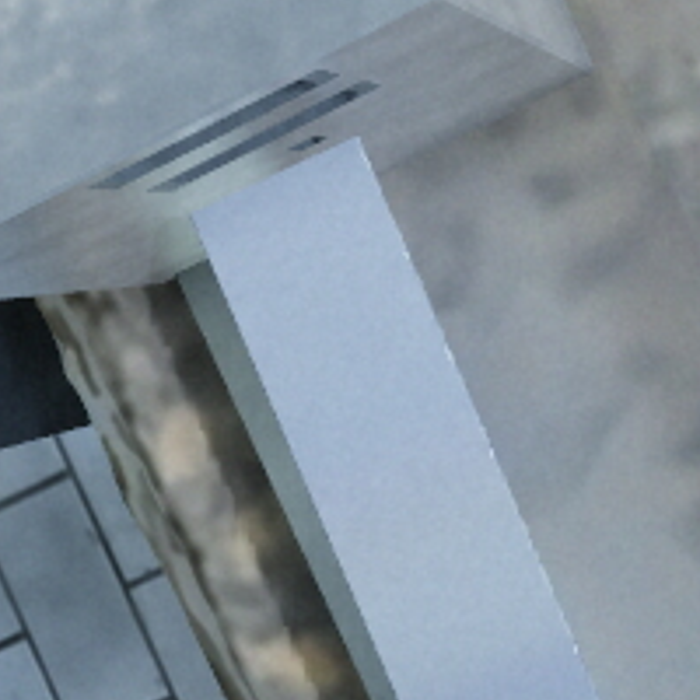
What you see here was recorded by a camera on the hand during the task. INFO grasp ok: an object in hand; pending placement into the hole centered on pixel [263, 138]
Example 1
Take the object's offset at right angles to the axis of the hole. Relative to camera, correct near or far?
Far
